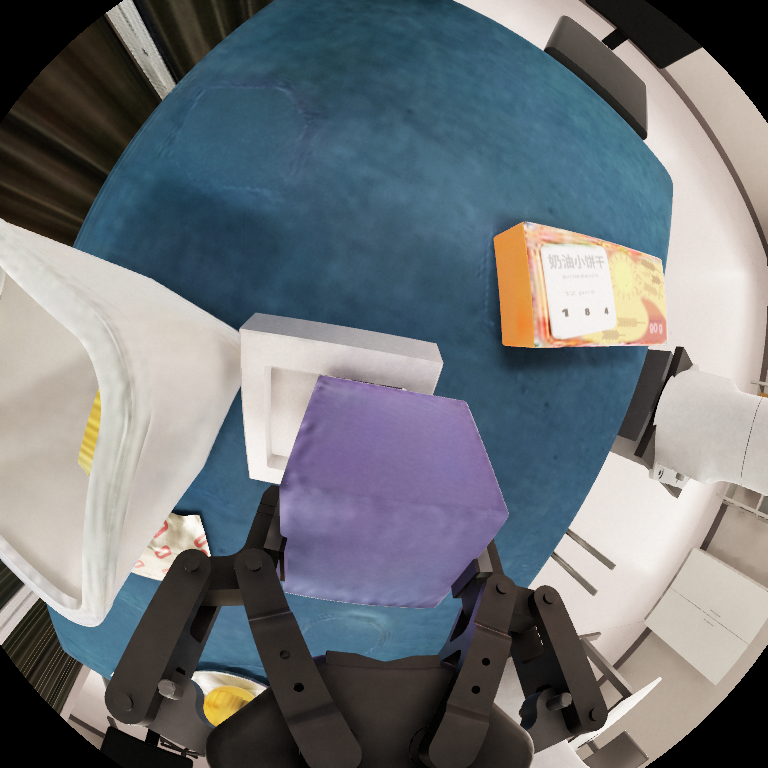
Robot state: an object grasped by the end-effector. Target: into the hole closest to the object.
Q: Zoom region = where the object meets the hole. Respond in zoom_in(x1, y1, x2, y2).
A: zoom_in(150, 200, 590, 640)
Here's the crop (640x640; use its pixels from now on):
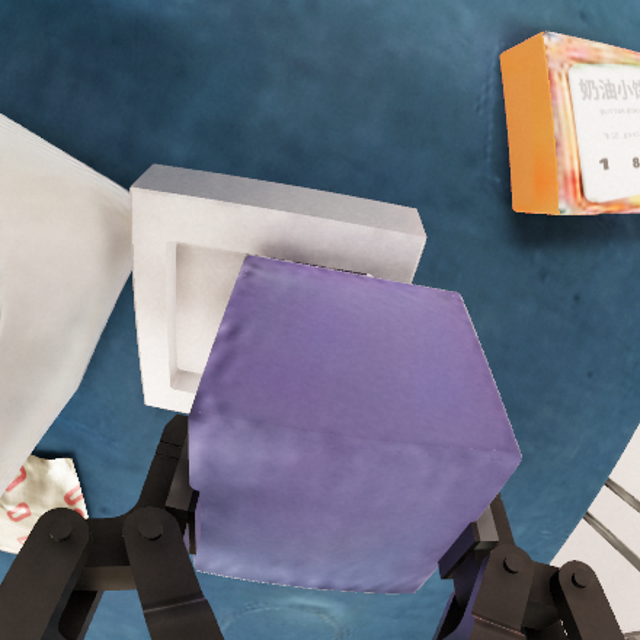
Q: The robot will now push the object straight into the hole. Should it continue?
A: No. Tilt the object's tail end 4.0 degrees farther from the camera, pivoting on its leading end. Shift the object 28 mm left and 5 mm farther from the camera. Then guide it straight in.
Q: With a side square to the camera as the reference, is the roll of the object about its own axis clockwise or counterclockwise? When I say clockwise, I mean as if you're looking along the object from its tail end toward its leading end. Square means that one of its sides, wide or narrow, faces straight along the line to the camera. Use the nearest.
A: Clockwise
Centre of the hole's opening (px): (258, 340)
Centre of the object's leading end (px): (334, 360)
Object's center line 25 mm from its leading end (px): (333, 410)
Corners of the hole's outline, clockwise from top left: (166, 239), (374, 275), (333, 415), (170, 388)
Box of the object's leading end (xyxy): [229, 250, 461, 438]
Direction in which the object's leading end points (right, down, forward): [0.00, -0.47, 0.88]
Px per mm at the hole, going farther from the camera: 2.0
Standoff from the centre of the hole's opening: 11 mm
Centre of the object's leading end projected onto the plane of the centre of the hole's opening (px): (334, 339)
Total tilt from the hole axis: 4.1 degrees
